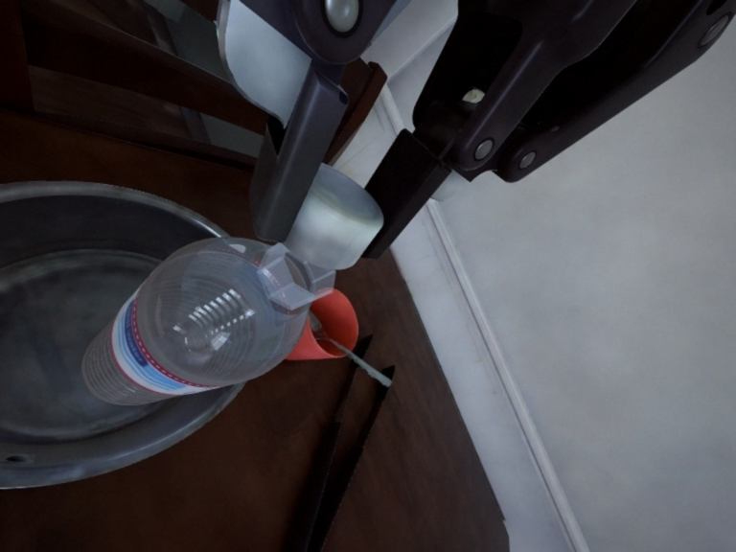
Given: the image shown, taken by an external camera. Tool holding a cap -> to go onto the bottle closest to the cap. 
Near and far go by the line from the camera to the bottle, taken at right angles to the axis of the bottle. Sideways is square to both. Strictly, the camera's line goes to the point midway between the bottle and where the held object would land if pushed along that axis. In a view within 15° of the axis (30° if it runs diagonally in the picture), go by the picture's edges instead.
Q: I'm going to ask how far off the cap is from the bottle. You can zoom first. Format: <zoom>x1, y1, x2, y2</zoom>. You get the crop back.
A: <zoom>190, 140, 390, 340</zoom>
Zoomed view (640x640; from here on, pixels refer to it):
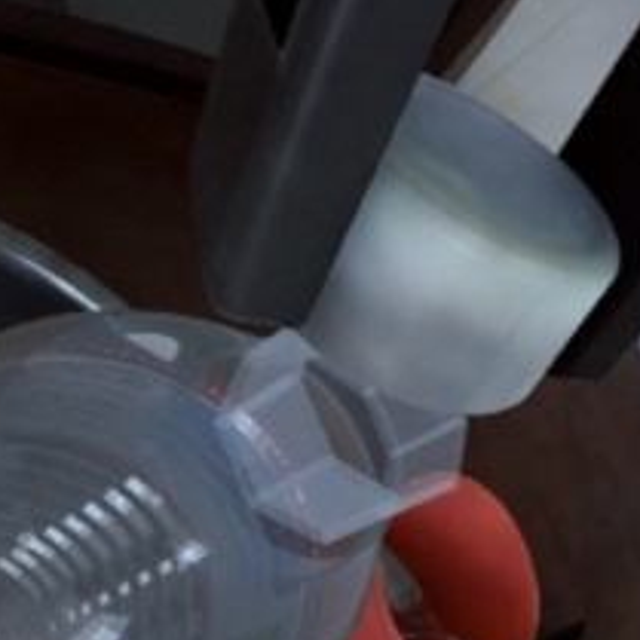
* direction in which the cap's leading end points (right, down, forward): [-0.55, 0.63, 0.55]
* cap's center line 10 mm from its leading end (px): (455, 223)
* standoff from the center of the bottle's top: 9.3 mm
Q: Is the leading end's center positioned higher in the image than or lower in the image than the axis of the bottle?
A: higher
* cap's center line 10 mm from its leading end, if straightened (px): (482, 255)
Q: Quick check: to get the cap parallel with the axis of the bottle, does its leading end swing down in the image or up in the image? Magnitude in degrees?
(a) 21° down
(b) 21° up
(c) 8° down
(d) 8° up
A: b
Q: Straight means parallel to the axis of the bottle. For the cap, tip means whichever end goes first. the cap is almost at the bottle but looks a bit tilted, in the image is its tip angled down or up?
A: its tip is angled down.
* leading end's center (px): (409, 302)
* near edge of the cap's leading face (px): (313, 351)
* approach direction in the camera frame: [-0.79, 0.35, 0.50]
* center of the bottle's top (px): (388, 401)
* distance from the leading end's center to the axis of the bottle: 7.6 mm
